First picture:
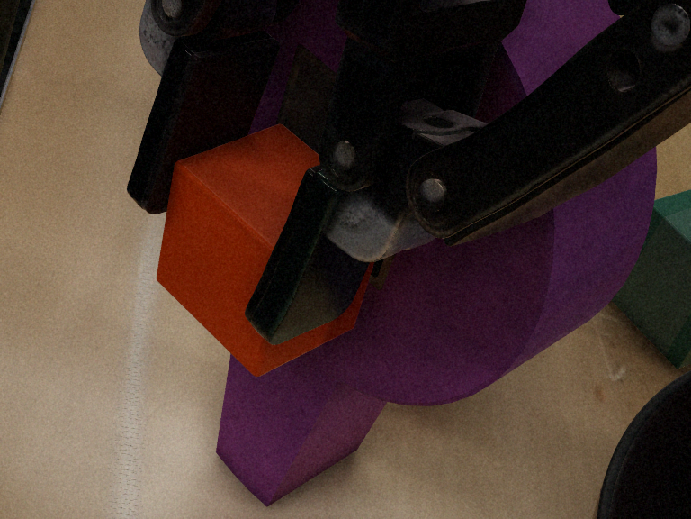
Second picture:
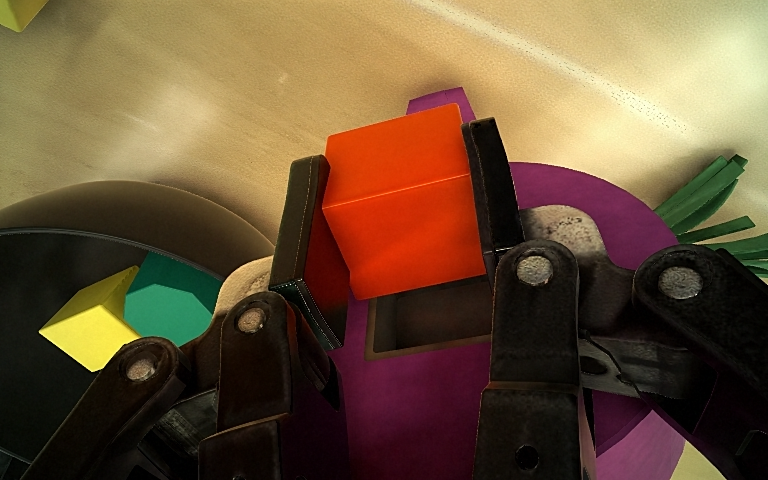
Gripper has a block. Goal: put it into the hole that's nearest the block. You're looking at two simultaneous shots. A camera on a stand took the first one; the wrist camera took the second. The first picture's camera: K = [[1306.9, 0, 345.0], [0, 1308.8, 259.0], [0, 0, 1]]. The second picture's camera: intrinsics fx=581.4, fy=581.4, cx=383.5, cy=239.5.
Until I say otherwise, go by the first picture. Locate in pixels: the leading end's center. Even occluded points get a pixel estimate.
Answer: (319, 225)
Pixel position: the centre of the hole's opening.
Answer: (340, 169)
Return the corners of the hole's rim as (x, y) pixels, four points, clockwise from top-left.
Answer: (302, 55), (422, 156), (376, 279), (268, 180)
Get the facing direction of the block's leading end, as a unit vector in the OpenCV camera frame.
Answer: [0.71, -0.34, 0.62]
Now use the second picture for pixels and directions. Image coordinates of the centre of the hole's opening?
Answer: (445, 287)
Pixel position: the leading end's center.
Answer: (421, 245)
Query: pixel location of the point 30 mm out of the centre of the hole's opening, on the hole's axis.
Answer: (411, 187)
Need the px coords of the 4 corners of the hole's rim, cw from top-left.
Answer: (380, 255), (508, 229), (527, 328), (372, 353)
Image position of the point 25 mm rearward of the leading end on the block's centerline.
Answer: (394, 160)
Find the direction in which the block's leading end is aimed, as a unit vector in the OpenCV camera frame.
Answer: [0.28, 0.75, 0.60]
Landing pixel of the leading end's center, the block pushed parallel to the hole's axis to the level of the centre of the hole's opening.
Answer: (428, 264)
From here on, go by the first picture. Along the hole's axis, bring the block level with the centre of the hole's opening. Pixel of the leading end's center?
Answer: (342, 215)
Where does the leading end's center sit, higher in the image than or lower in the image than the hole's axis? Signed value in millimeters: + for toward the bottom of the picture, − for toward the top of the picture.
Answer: 8.7
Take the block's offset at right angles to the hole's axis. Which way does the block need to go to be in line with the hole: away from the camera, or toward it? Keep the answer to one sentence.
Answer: It needs to go toward the camera.
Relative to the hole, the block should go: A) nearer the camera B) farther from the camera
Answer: A
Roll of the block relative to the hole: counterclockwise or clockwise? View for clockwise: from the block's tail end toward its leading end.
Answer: counterclockwise
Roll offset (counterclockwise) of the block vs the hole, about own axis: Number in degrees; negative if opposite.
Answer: 2.9
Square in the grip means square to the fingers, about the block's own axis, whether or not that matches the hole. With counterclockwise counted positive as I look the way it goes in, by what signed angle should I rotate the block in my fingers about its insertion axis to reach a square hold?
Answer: -2.9°
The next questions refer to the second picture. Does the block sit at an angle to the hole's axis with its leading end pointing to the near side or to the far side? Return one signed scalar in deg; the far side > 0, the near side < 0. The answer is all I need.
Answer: -0.1
